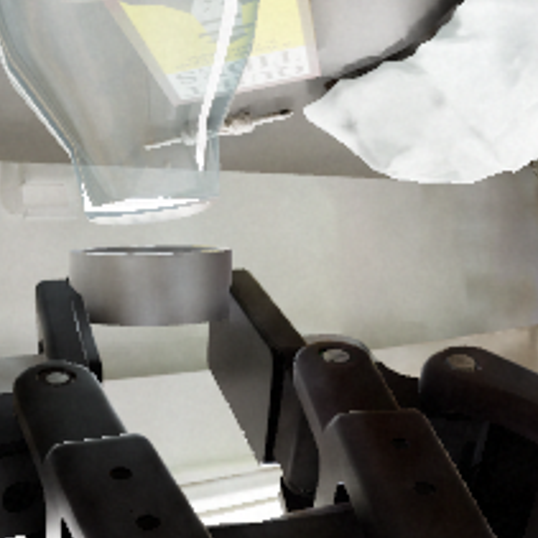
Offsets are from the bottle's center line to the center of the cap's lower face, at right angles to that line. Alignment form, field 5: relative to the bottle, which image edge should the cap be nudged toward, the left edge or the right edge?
Right edge

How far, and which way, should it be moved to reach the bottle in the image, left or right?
1.6 mm right

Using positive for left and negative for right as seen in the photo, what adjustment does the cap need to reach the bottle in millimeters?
-1.6 mm

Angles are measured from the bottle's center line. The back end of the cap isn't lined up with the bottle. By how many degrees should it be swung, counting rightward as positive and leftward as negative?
+7.0°

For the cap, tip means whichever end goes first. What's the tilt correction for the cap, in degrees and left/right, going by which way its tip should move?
7.0° left

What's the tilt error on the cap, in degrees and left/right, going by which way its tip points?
7.0° right

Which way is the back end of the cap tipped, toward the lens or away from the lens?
Away from the lens

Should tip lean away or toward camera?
away
